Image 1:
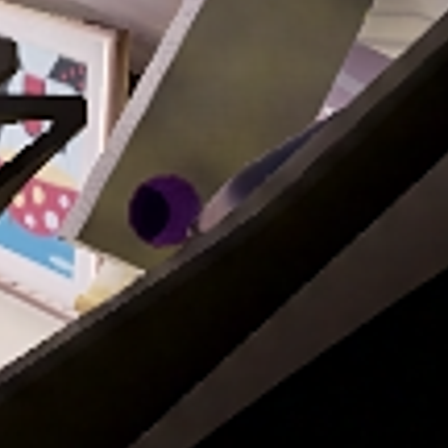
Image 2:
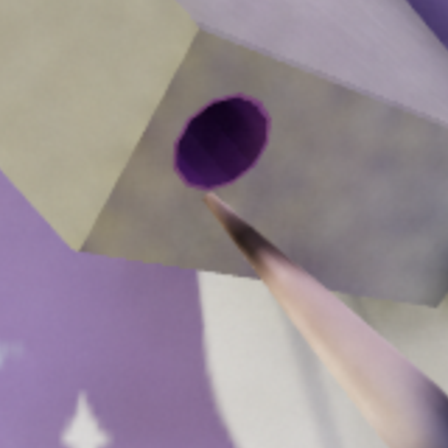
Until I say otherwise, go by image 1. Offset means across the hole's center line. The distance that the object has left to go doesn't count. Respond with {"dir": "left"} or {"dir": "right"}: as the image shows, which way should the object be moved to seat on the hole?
{"dir": "left"}

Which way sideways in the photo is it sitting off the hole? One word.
right

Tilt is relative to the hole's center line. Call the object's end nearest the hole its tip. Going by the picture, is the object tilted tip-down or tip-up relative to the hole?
tip-down

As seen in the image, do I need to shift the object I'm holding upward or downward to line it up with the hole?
upward

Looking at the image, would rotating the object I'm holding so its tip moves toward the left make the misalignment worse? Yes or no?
Yes
